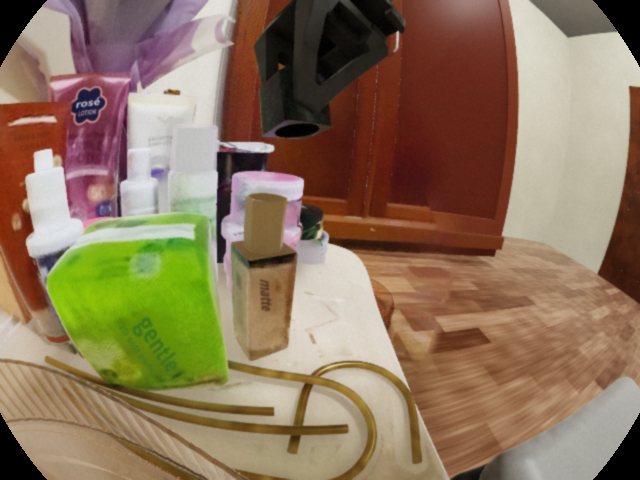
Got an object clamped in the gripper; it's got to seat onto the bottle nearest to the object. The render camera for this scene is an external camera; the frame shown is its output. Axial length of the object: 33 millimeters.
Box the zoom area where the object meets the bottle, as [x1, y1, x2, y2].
[190, 70, 370, 250]
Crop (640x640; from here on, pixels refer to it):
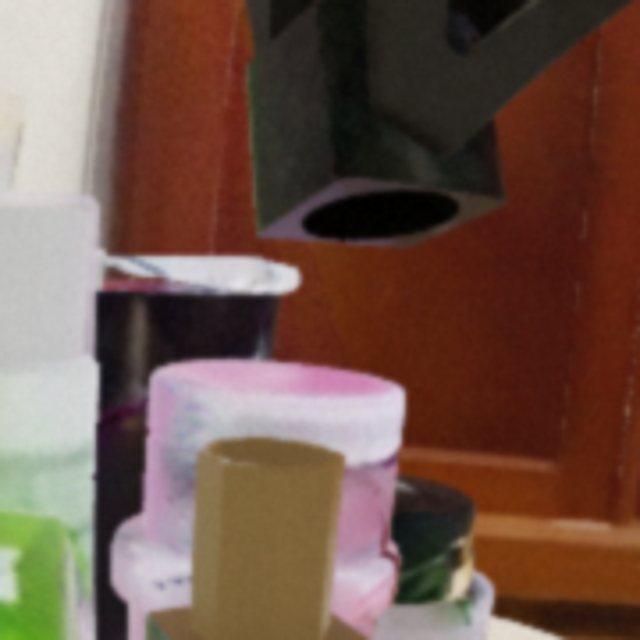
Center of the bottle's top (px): (272, 452)
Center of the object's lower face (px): (380, 216)
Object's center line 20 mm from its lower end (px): (368, 105)
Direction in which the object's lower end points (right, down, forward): [0.11, 0.99, 0.13]

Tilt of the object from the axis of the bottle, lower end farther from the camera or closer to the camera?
Closer

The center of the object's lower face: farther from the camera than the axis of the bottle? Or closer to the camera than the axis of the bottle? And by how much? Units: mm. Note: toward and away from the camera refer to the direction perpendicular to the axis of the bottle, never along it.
Unclear from this view: somewhere between 2 mm farther and 14 mm farther. I'd look again from closer, or from another side.

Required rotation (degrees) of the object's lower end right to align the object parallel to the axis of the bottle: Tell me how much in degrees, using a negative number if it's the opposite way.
-12

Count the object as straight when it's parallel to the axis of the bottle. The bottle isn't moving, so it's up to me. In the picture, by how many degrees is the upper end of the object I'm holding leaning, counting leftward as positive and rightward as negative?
12°

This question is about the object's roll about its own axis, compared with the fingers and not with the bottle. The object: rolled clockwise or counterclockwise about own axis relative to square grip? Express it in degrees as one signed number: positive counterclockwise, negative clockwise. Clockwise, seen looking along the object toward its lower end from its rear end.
-1
